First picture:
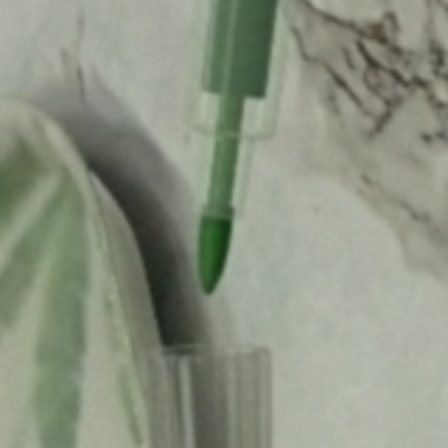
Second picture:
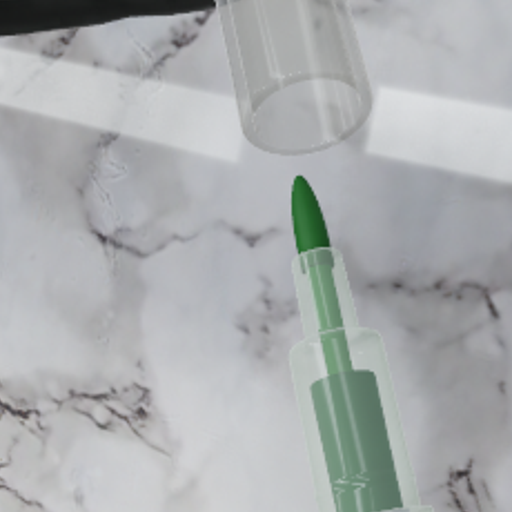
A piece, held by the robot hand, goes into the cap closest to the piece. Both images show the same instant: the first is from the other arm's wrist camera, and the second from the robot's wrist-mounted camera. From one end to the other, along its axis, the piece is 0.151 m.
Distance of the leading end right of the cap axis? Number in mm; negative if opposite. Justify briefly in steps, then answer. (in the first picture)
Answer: Leading end at (207, 295), cap at (207, 350)
Gap along the axis ≈ 4.6 mm
Pushed straight in, it lands at (209, 352)
Its miss has a component of 1.7 px right
Scale that way ≈ 12.4 px/mm
Offset = 1.7 / 12.4 = 0.1 mm
Final answer: 0.1
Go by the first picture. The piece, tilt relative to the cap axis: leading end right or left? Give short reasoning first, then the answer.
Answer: Leading end at (207, 295)
10 mm back along its center line: (223, 170)
If it were straight, that would be at (203, 169)
The difference has a component of 19.4 px right
At about 12.64 px/mm, that's 19.4 / 12.64 = 1.5 mm
Its back end leans asin(1.5 / 10) = 9° that way, so its leading end points left
Final answer: left
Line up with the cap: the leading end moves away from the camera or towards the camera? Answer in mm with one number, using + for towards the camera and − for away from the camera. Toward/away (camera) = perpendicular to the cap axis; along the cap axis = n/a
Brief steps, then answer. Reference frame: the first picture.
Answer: The first picture: leading end at (207, 295), cap at (207, 350)
The second picture: leading end at (298, 175), cap at (307, 115)
Let g be the gap along the axis, d the offset away from the first picture's camera, and s the offset to the right in the first picture
s ≈ 0.1 mm
In the first picture it looks 4.4 mm out along the axis: 1.0 g + 0.08 d = 4.4
In the second picture it looks -1.8 mm across the axis (right is positive): 0.99 d - 0.12 s = -1.8
Solving: g = 4.5 mm, d = -1.8 mm
Final answer: -1.8
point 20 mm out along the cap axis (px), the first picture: (200, 100)
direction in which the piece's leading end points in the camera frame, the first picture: [-0.13, 0.98, 0.13]
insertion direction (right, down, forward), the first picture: [0.02, 0.99, 0.14]
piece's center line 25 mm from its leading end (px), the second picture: (366, 494)
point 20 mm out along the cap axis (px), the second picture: (365, 357)
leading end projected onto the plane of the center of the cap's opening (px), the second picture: (285, 121)
